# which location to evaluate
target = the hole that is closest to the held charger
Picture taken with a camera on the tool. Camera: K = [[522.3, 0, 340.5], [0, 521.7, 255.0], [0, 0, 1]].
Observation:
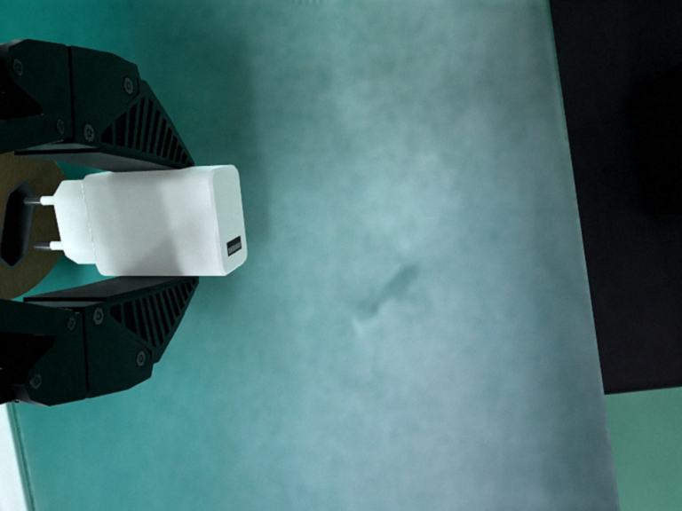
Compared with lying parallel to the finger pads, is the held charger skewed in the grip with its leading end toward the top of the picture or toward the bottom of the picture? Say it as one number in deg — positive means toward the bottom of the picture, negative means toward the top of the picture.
0
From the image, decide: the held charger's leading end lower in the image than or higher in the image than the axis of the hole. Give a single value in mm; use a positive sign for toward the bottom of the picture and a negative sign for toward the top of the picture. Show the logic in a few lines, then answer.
Leading end at (29, 223), hole at (17, 225)
Gap along the axis ≈ 5.4 mm
Pushed straight in, it lands at (18, 220)
Its miss has a component of 4.7 px toward the top of the picture
Scale that way ≈ 2.44 px/mm
Offset = 4.7 / 2.44 = 1.9 mm
=> -1.9
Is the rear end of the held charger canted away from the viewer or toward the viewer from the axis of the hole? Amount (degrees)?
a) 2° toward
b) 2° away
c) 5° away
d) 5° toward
d
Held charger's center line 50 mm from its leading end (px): (138, 221)
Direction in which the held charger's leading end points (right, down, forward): [-0.98, 0.01, 0.22]
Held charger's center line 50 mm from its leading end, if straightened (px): (139, 251)
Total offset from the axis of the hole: 2.0 mm
